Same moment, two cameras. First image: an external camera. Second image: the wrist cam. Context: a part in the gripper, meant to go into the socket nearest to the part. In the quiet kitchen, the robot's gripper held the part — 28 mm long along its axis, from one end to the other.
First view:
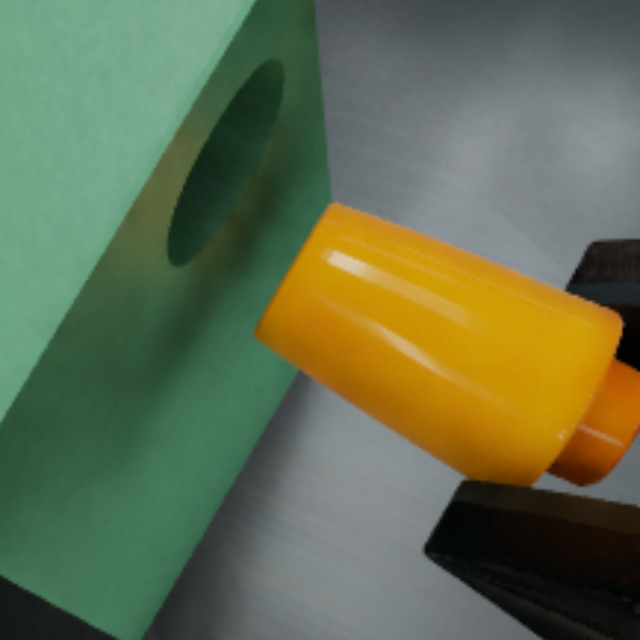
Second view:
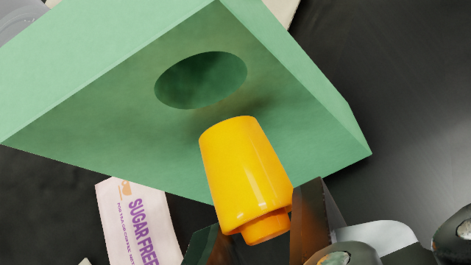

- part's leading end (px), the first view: (290, 268)
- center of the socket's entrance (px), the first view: (226, 164)
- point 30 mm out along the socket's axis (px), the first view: (612, 332)
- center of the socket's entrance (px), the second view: (201, 82)
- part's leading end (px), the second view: (227, 129)
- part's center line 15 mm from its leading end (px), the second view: (249, 186)
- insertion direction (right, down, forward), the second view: [-0.29, -0.85, 0.45]
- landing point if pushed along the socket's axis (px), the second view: (219, 107)
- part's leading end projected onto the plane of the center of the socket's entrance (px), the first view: (222, 236)
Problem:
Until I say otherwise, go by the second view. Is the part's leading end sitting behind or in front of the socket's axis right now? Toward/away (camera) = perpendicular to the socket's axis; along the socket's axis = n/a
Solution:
behind
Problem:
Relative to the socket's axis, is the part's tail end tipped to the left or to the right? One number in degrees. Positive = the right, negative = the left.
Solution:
3
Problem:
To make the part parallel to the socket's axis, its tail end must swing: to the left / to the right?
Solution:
left
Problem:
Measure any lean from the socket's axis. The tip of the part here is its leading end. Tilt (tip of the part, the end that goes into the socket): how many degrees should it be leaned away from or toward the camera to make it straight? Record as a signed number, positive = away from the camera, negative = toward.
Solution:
8°
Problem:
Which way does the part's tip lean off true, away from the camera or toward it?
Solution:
Toward
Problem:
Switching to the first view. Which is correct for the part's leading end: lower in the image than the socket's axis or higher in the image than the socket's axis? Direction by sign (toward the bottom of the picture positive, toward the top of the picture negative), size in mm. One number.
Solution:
6.3
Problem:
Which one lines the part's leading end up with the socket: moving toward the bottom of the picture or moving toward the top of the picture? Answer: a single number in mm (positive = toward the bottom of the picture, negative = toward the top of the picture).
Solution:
-6.3
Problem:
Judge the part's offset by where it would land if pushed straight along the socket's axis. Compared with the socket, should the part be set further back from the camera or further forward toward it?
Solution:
Further forward
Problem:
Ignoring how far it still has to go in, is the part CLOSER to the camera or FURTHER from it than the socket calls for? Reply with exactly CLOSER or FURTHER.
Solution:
FURTHER
